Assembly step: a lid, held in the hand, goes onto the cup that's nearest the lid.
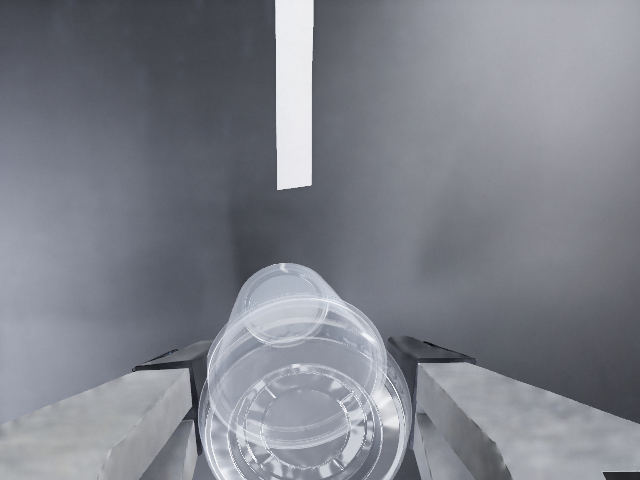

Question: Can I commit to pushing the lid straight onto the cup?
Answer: No. Swing the lid's rear end 5 degrees right and 12 degrees farther from the camera, pivoting on its leading end. Shift the lid 2.5 mm closer to the camera. Then slide it straight on.
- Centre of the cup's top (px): [297, 377]
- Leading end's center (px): [305, 418]
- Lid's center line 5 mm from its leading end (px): [305, 429]
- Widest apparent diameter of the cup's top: 186 px
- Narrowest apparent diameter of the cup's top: 154 px
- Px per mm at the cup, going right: 4.3
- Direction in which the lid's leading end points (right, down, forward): [-0.03, -0.21, 0.98]
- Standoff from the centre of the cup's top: 11.8 mm
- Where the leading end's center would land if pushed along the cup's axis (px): [299, 386]
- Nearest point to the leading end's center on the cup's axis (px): [303, 409]
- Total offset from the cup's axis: 2.5 mm
